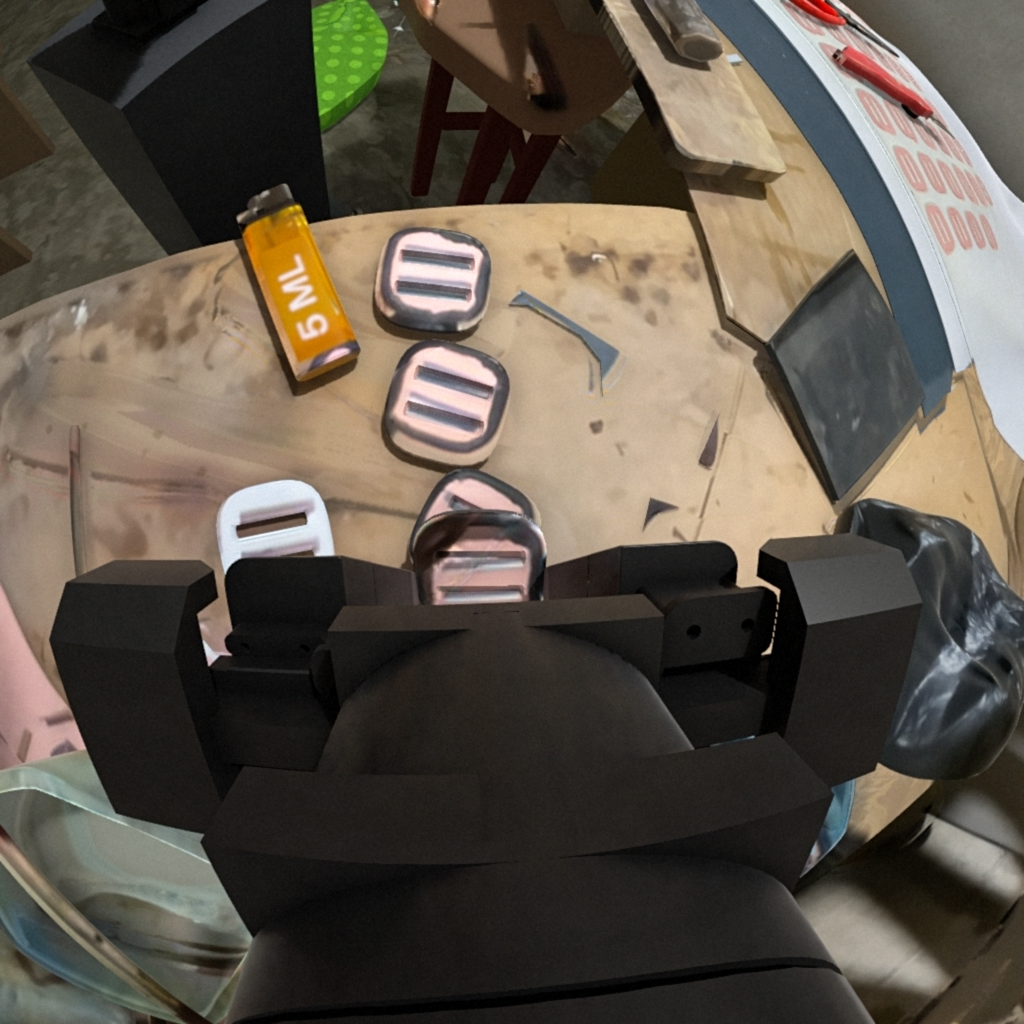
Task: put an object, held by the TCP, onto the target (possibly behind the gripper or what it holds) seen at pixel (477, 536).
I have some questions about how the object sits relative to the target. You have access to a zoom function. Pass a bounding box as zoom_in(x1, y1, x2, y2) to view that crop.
zoom_in(330, 400, 600, 670)
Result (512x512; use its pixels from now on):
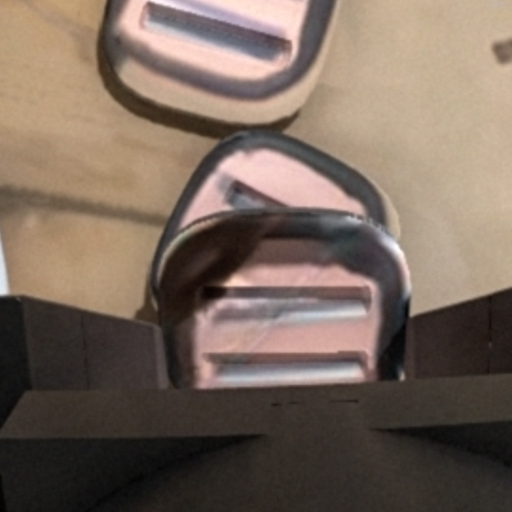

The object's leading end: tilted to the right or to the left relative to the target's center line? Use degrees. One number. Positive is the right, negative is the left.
10

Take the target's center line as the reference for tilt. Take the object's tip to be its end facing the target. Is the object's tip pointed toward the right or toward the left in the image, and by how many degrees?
Toward the right, 10°

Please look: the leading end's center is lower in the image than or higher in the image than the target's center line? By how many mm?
Lower, 8.9 mm

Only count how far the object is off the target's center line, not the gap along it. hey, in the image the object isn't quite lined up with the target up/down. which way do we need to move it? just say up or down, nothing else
up

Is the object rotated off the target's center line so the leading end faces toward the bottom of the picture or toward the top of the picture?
Up

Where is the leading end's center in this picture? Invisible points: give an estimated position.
(283, 312)

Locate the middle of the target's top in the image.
(279, 259)

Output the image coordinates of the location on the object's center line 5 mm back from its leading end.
(284, 328)

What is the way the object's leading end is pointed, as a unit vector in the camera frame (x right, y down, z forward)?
[-0.06, -0.47, 0.88]

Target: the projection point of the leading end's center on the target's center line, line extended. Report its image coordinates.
(291, 263)

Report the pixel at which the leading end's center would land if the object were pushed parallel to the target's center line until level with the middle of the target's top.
(272, 305)
